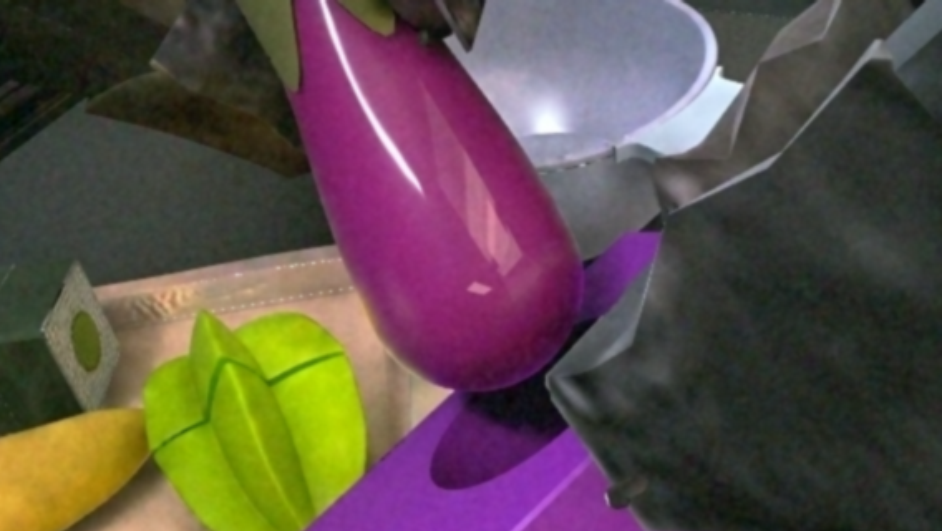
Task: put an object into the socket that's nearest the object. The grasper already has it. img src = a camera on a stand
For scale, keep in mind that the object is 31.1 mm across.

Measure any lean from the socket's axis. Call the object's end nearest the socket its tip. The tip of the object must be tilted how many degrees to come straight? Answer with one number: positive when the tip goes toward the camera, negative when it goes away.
-15°
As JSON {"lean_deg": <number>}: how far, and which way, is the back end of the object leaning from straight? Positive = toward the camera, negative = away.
{"lean_deg": -15}
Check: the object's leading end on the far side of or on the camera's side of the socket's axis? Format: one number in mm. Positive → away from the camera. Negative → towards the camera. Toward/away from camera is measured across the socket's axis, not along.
1.3
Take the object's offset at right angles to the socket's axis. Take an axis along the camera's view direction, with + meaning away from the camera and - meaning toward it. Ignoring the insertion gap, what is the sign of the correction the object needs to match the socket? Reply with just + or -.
-
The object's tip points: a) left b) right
a
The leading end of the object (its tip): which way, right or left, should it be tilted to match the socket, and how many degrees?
Right, 13°
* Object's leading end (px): (523, 379)
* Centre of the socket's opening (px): (526, 399)
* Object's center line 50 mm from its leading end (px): (361, 65)
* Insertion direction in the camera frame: [0.62, 0.75, 0.23]
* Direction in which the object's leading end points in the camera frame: [0.46, 0.89, -0.03]
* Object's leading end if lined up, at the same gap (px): (517, 388)
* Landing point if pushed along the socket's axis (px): (532, 390)
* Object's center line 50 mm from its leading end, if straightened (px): (288, 97)
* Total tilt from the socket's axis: 20°
